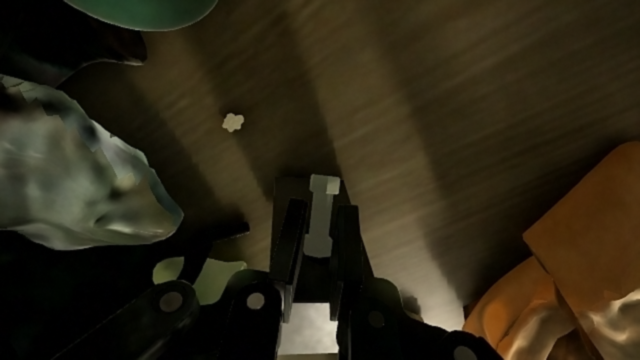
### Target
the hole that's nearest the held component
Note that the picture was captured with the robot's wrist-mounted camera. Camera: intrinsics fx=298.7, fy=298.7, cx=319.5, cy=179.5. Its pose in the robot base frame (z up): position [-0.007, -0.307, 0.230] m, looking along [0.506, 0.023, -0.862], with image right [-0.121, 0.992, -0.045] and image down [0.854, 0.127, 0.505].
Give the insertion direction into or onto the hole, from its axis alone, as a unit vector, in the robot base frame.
[1.00, 0.00, 0.00]

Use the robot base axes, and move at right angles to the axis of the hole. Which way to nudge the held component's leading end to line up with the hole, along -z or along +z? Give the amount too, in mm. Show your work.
Move right ≈ 1.4 mm, along [0.00, 1.00, 0.07]
Move farther from the camera ≈ 3.6 mm, along [0.00, 0.07, -1.00]
z: 1.4 × 0.07 + 3.6 × -1.0 = -3.5 mm
Final answer: 3.5 mm -z

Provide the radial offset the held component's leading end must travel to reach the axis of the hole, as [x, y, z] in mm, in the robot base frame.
[0.0, 1.7, -3.5]

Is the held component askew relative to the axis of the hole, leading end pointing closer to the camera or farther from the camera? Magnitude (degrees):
30° closer

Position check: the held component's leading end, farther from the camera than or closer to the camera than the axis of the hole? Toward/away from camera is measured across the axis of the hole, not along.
closer
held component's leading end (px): (316, 253)
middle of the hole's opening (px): (320, 253)
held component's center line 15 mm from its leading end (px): (321, 214)
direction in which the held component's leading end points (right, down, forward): [-0.11, 0.99, 0.01]
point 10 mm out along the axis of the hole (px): (323, 234)
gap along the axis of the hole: 3.3 mm
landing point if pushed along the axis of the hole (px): (315, 259)
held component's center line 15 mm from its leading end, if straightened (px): (321, 222)
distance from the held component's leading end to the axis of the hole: 3.9 mm
